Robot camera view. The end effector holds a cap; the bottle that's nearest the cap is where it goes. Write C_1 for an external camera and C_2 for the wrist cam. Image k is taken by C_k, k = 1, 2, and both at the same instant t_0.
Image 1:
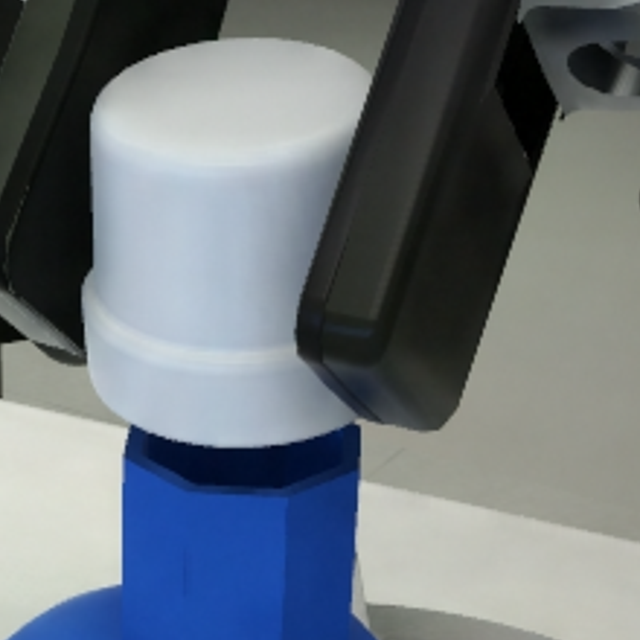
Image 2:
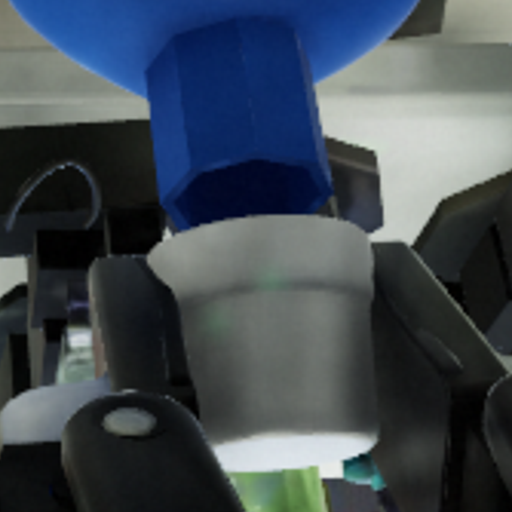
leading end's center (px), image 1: (247, 358)
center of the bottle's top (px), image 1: (243, 440)
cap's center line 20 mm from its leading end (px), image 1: (236, 130)
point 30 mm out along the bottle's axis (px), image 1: (255, 79)
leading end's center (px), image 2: (256, 252)
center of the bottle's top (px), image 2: (247, 198)
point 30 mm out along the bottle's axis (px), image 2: (283, 442)
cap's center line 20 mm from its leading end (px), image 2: (276, 426)
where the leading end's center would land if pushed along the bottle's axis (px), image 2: (247, 197)
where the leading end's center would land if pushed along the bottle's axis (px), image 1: (244, 440)
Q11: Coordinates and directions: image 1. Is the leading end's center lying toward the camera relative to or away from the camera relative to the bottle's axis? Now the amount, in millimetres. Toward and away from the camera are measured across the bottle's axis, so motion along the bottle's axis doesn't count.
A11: away, 0.1 mm
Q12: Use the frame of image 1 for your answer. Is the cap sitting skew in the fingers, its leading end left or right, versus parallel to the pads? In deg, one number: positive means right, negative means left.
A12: 0.6
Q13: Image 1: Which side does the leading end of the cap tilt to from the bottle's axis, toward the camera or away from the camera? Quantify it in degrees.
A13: away, 8.6°
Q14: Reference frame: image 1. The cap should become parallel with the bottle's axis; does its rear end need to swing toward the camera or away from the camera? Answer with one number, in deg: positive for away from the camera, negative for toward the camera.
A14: 8.6
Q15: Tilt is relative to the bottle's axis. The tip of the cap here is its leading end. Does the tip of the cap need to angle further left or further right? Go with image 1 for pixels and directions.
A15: Further left
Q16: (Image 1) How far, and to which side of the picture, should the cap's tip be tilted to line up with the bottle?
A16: 4.0° to the left
